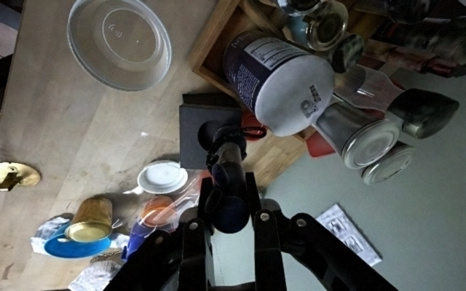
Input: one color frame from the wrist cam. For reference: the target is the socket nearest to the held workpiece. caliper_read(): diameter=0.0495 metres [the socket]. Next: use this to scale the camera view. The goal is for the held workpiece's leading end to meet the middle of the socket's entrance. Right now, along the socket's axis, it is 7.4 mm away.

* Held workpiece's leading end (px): x=229, y=138
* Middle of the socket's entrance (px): x=214, y=137
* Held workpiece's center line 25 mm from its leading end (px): x=229, y=144
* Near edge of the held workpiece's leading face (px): x=232, y=123
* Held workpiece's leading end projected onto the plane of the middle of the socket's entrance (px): x=229, y=136
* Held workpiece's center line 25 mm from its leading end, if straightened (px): x=229, y=144
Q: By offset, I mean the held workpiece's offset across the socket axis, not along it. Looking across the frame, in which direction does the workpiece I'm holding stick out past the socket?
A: To the right.
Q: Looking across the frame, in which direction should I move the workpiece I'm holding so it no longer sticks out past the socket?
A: To the left.
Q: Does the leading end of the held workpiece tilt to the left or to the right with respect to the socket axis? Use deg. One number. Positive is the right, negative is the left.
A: -1
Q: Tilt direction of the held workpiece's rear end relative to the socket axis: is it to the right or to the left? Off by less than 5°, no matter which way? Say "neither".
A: neither
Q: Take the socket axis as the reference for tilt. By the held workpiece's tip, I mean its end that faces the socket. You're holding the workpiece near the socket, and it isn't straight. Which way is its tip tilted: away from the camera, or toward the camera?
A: toward
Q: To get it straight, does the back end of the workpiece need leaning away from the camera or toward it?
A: Toward the camera
